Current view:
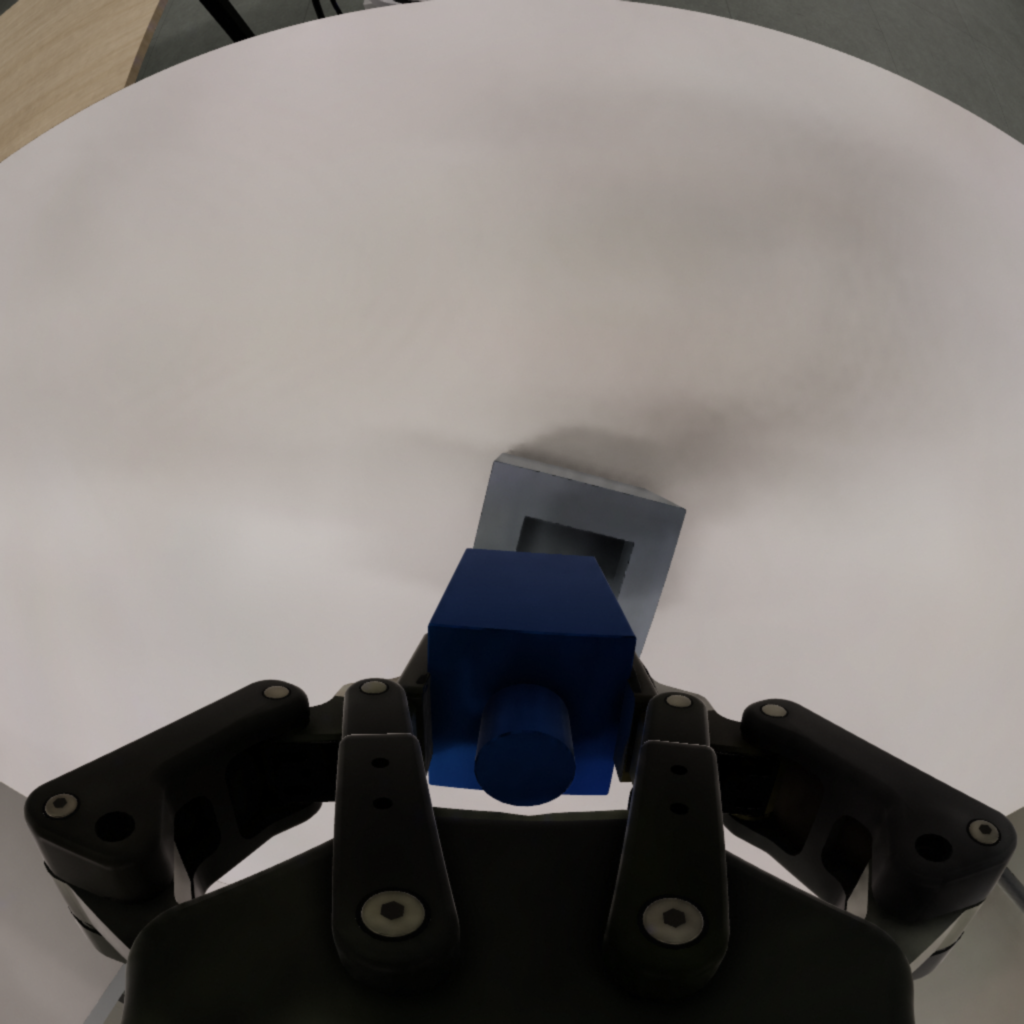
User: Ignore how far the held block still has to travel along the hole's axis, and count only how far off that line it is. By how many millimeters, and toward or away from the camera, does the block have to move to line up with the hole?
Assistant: 7.4 mm away from the camera.
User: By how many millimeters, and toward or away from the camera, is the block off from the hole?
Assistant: 7.4 mm toward the camera.
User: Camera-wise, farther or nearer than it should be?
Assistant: Nearer
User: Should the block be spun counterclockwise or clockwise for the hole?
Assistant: Clockwise
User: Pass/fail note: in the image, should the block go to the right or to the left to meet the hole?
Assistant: To the right
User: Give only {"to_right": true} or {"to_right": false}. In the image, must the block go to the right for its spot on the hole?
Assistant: {"to_right": true}
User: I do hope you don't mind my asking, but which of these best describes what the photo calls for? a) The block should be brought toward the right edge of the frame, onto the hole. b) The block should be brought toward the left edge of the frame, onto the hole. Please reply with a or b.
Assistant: a
